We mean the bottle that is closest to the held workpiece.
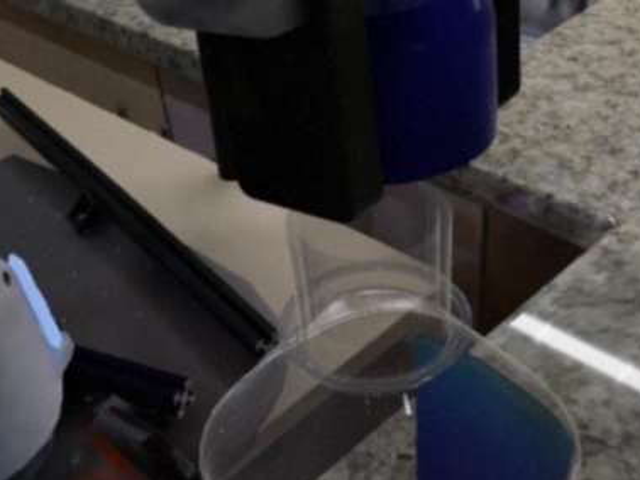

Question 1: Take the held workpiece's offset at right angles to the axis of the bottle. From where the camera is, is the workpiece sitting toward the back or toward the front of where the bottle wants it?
back

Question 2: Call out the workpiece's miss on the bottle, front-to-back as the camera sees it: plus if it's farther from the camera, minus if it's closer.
+6 mm

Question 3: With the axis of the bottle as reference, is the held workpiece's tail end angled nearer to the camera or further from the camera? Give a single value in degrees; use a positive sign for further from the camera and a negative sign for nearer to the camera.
3.5
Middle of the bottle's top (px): (367, 216)
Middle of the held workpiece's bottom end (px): (391, 134)
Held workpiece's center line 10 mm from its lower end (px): (386, 68)
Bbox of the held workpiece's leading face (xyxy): [289, 89, 497, 186]
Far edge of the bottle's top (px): (366, 170)
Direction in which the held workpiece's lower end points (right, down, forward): [0.12, 0.73, 0.67]
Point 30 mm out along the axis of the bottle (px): (357, 18)
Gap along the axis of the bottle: 10 mm
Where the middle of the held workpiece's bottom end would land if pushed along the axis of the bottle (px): (393, 193)
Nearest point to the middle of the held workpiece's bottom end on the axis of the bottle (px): (364, 157)
